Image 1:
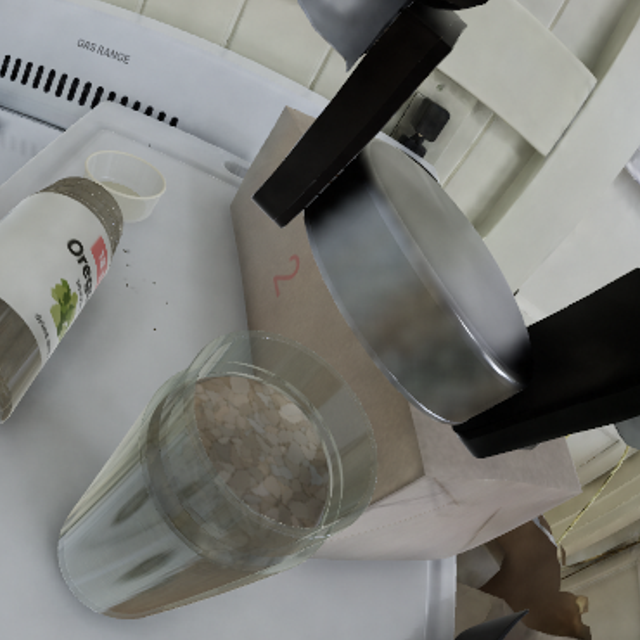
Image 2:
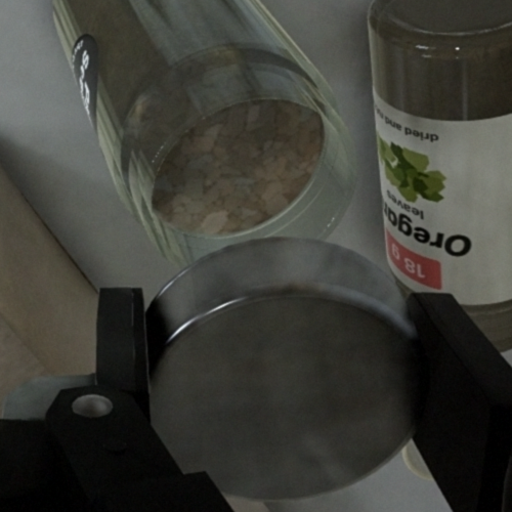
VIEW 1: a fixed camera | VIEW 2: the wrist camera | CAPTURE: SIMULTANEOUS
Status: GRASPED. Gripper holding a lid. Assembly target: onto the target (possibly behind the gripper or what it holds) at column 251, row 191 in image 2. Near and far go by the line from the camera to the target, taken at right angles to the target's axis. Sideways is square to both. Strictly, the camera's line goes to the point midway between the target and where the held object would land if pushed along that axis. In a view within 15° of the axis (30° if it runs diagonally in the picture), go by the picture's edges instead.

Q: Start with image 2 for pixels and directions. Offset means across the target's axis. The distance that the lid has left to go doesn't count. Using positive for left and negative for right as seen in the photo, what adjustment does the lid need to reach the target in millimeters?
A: -9.2 mm
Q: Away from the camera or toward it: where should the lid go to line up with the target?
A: Toward it
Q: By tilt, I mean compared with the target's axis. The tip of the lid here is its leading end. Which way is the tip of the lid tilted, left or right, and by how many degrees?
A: Right, 9 degrees
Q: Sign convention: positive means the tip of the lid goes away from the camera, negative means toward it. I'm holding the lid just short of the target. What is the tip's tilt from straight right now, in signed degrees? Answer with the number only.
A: 5
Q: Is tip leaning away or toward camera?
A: away
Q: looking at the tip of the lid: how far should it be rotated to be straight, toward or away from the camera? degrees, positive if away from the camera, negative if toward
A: -5°
